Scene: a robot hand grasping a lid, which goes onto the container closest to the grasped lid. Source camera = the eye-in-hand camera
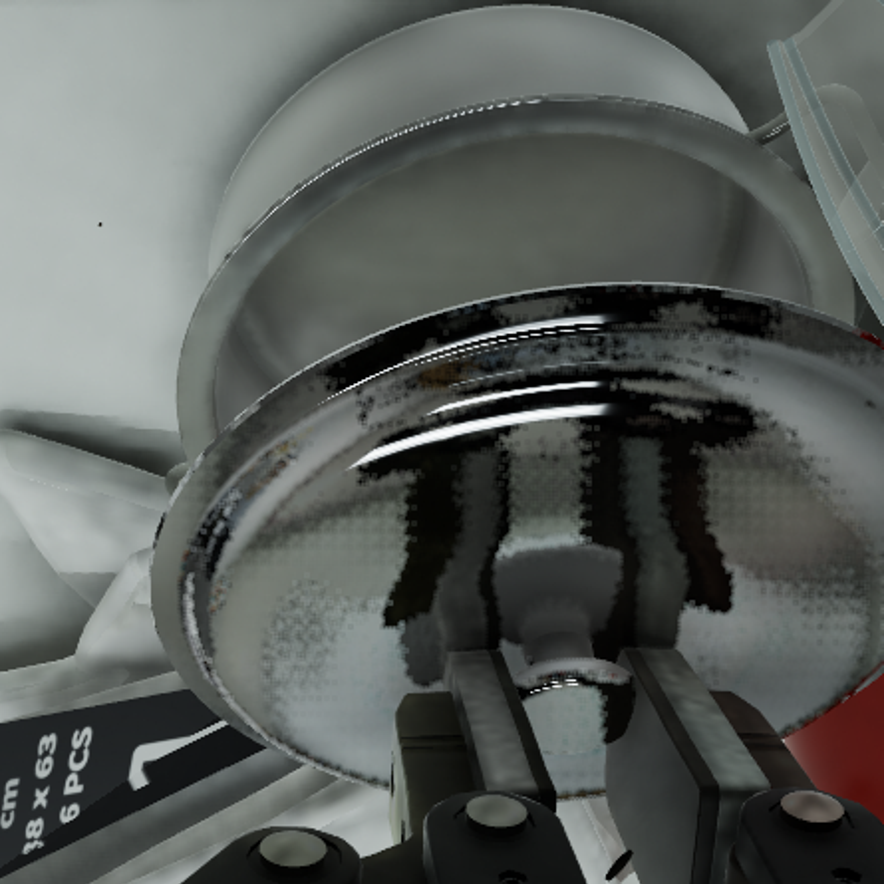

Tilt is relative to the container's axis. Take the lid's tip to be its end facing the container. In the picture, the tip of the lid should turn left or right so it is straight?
left
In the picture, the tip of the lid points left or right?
right
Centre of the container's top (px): (508, 400)
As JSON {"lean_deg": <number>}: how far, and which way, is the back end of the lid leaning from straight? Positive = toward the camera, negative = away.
{"lean_deg": -2}
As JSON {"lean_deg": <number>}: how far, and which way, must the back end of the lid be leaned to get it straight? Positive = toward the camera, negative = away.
{"lean_deg": 2}
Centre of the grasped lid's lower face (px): (548, 592)
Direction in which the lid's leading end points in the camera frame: [0.01, -0.82, 0.58]
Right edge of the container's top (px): (858, 318)
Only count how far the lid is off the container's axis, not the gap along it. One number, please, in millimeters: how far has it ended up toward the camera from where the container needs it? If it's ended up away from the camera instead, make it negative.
+15.1 mm
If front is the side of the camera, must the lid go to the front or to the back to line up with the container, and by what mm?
To the back, 15.1 mm.
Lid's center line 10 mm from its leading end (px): (558, 660)
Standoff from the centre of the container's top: 49.6 mm
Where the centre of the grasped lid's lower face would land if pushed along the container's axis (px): (493, 325)
